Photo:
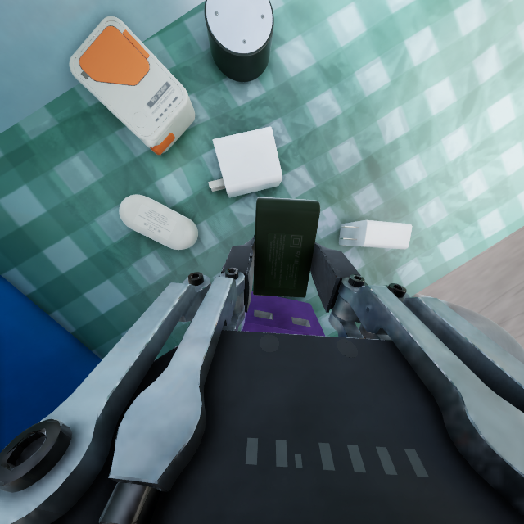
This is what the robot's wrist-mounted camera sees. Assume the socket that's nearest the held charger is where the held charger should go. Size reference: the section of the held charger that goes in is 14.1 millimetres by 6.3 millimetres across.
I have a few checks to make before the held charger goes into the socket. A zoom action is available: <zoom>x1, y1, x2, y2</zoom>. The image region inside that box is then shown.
<zoom>220, 220, 340, 340</zoom>
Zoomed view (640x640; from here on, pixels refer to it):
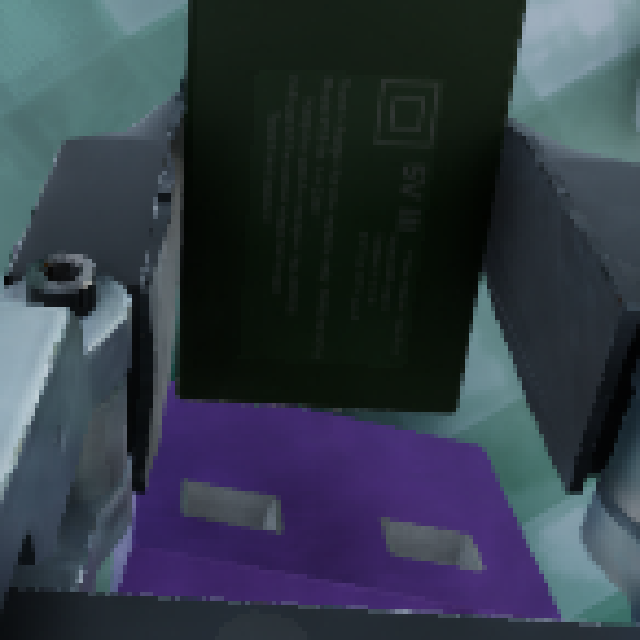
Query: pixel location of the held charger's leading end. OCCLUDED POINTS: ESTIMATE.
[295, 399]
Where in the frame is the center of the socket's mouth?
[231, 505]
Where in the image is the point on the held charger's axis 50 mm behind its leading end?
[322, 102]
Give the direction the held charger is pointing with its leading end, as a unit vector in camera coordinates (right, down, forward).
[-0.05, 0.93, 0.37]
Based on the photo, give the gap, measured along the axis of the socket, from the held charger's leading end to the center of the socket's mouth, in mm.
24.3 mm
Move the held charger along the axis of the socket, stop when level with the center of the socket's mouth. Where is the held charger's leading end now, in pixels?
[255, 512]
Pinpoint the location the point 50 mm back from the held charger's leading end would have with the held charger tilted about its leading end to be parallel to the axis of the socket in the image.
[396, 116]
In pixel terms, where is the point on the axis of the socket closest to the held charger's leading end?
[270, 392]
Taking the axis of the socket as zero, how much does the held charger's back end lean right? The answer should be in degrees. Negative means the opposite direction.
-12
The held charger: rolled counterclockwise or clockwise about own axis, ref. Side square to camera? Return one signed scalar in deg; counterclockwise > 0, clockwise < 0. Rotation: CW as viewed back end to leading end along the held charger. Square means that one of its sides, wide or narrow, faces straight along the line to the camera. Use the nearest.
+6
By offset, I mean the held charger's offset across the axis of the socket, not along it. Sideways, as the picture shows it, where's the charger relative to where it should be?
Too far right
